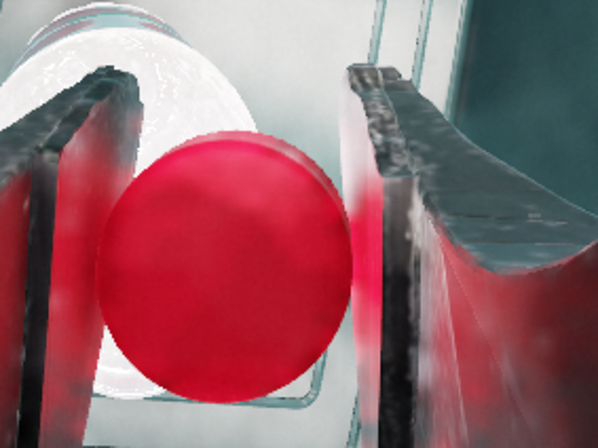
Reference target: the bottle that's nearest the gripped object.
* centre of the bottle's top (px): [139, 312]
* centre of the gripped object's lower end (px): [233, 249]
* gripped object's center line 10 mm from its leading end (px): [226, 266]
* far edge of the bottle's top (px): [164, 394]
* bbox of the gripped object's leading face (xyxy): [114, 129, 352, 372]
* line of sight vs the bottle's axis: 20°
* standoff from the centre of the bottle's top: 12.1 mm
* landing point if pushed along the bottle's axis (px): [221, 225]
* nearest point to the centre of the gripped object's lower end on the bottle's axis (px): [144, 346]
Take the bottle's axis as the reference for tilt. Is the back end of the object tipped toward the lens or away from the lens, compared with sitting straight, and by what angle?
Toward the lens, 10°
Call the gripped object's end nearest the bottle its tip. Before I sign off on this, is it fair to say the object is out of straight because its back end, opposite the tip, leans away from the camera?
No
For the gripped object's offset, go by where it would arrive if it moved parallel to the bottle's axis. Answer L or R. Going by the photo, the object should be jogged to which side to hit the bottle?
L
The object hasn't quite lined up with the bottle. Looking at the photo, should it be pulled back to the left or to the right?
It should be pulled back to the left.
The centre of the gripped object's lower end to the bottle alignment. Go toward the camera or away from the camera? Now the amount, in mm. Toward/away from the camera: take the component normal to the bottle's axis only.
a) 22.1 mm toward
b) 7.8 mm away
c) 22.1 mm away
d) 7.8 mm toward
b
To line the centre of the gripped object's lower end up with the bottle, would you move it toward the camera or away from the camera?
away
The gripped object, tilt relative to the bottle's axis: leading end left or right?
right
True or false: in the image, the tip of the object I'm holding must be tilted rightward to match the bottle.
False
